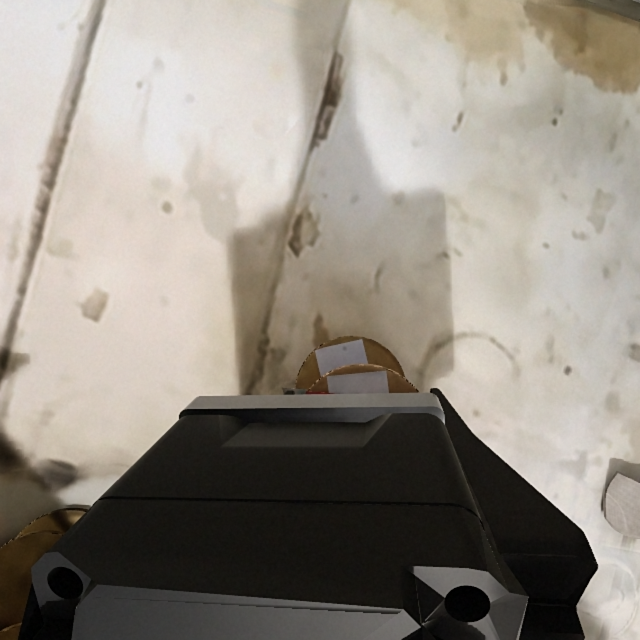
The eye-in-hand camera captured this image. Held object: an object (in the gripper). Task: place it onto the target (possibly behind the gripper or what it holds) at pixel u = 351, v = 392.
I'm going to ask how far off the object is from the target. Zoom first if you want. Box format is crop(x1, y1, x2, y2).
crop(190, 290, 460, 560)
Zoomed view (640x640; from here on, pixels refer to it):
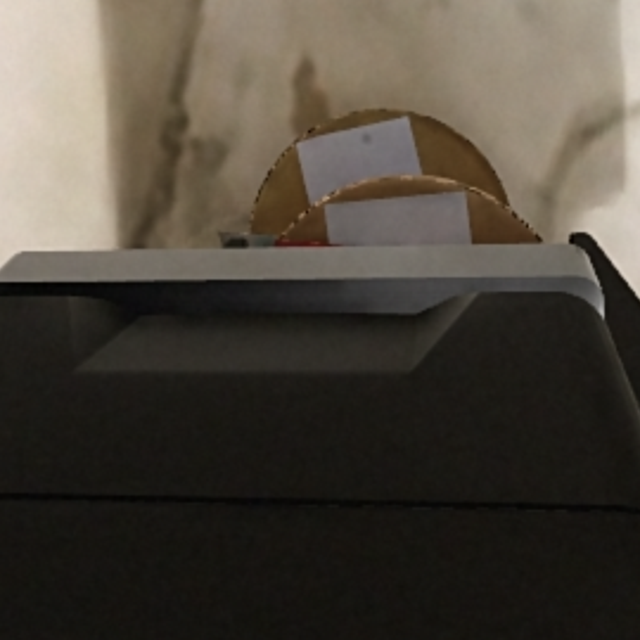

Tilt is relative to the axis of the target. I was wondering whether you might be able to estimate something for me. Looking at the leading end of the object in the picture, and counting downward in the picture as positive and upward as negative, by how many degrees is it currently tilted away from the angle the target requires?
-6.8°

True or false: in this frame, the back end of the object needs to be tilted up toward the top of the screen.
True

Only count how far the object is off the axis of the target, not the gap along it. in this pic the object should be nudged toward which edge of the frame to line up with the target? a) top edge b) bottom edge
a

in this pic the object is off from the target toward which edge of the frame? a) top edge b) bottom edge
b

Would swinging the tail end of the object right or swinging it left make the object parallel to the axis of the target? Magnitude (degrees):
Right, 12.8 degrees

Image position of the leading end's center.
(410, 331)

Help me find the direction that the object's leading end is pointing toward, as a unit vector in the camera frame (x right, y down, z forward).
[0.13, -0.12, 0.98]

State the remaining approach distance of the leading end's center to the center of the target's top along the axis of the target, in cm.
Hard to tell when looking along the axis: roughly 1.90 to 4.00 cm. A look from the side would settle it.

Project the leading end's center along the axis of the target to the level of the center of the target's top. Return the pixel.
(380, 290)

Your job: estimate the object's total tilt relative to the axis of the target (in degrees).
14.5 degrees
